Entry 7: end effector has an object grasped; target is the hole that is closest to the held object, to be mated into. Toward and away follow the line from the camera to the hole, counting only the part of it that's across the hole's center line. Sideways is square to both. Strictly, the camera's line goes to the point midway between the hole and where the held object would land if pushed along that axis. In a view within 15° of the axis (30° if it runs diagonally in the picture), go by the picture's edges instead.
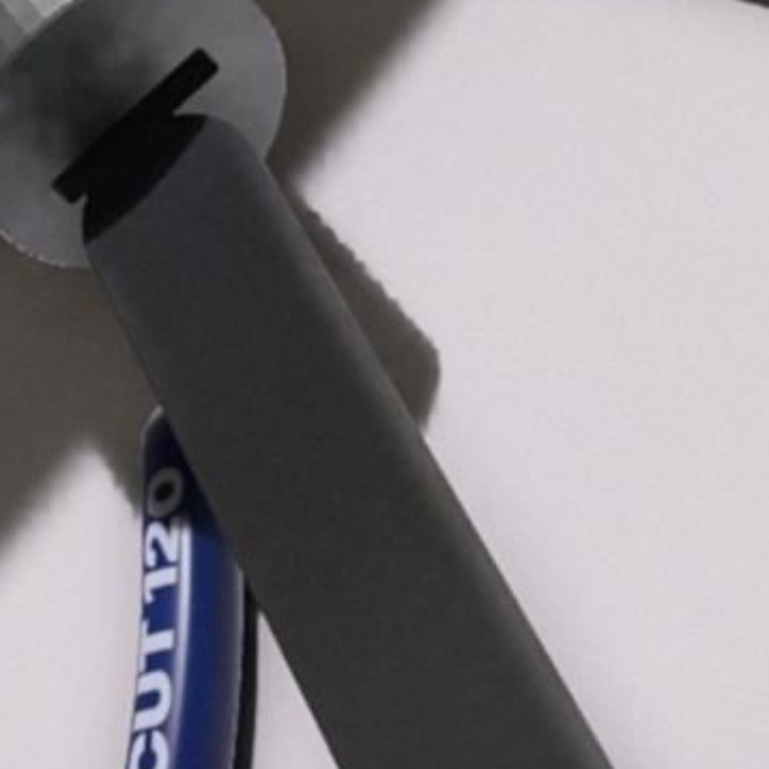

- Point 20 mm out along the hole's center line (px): x=211, y=220
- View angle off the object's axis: 51.3°
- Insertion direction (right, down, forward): [-0.46, -0.47, 0.75]

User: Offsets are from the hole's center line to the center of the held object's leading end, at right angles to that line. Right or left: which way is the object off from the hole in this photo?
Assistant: It's off to the left.

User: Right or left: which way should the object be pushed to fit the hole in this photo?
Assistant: It should be pushed to the right.

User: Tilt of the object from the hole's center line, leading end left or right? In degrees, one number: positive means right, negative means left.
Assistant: 8.6

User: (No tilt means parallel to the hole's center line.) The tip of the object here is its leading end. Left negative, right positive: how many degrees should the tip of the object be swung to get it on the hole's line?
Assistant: -8.6°
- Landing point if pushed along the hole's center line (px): x=133, y=133

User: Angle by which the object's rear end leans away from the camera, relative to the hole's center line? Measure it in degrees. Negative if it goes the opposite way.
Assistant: 10.1

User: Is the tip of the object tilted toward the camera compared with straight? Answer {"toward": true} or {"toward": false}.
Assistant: {"toward": true}
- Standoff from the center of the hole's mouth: 1 mm
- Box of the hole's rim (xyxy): [47, 45, 222, 206]

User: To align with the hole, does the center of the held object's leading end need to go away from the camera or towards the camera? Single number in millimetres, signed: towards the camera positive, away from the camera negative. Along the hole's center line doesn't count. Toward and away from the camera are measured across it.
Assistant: 1
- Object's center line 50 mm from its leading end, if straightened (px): x=349, y=400
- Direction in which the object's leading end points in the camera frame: [-0.41, -0.66, 0.63]
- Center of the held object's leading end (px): x=138, y=138
